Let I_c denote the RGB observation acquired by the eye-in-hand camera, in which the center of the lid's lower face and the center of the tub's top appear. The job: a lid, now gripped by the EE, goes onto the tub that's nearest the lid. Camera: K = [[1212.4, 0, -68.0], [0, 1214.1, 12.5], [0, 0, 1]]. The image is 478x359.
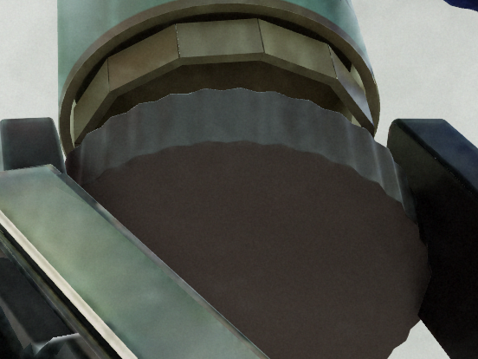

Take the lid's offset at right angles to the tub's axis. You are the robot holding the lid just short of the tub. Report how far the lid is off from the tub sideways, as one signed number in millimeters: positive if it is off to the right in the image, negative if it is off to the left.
-0.7 mm
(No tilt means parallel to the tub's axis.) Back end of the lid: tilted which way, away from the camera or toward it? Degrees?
Toward the camera, 5°
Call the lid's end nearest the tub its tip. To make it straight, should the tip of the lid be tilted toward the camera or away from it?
The tip should be tilted 5° toward the camera.
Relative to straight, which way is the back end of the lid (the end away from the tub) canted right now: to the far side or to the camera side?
Camera side
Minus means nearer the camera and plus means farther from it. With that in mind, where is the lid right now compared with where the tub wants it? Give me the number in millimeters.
-2.0 mm
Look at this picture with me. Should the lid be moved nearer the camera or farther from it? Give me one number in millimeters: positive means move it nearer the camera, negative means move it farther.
-2.0 mm
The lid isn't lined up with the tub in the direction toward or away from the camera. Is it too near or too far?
Too near
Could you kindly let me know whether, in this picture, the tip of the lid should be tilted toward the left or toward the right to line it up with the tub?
The tip should be tilted toward the left.
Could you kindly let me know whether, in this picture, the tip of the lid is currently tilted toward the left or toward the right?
The tip is tilted toward the right.
